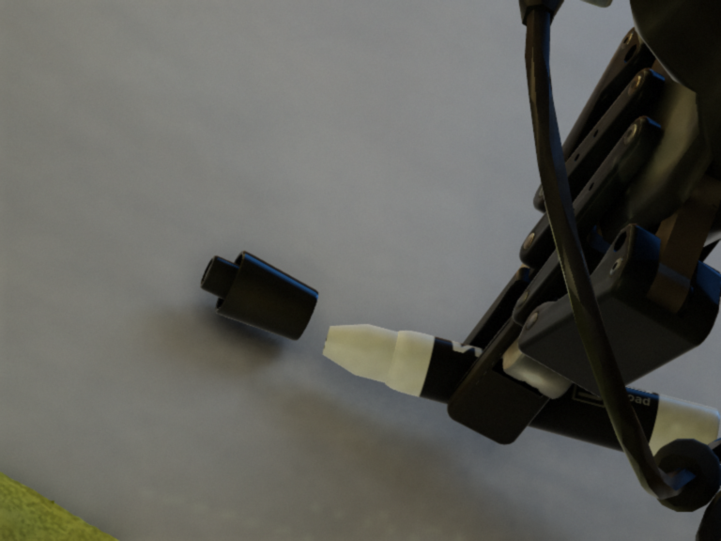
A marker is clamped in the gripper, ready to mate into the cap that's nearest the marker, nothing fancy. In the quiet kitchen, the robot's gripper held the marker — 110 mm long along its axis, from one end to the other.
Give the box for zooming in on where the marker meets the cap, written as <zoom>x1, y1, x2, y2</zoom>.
<zoom>250, 210, 530, 490</zoom>
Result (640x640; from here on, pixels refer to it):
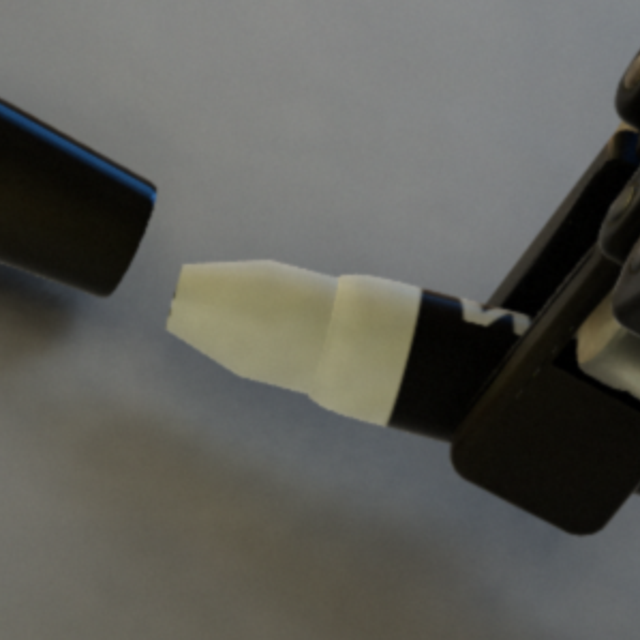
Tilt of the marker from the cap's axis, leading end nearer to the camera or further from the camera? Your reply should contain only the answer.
further
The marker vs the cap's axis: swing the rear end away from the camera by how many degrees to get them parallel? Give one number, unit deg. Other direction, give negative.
8
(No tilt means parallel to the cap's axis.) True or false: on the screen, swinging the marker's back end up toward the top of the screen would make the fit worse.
True
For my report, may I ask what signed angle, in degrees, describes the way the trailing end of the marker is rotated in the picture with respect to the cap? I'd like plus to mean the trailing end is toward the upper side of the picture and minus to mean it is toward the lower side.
+9°
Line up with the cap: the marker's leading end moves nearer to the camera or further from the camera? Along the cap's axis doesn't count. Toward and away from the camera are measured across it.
further
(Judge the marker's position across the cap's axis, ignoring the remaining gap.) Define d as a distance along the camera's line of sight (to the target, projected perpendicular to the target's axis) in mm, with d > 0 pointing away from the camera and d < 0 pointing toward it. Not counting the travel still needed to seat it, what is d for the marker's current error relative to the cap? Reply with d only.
-7.2
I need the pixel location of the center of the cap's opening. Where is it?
(128, 240)
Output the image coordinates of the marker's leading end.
(174, 296)
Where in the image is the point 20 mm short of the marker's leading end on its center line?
(334, 339)
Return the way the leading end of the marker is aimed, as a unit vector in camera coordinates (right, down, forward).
[-0.97, -0.26, -0.03]
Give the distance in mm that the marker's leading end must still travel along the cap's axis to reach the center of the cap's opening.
6.8 mm
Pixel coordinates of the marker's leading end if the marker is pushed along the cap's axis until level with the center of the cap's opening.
(123, 273)
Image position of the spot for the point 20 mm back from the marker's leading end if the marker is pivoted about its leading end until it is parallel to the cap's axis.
(322, 363)
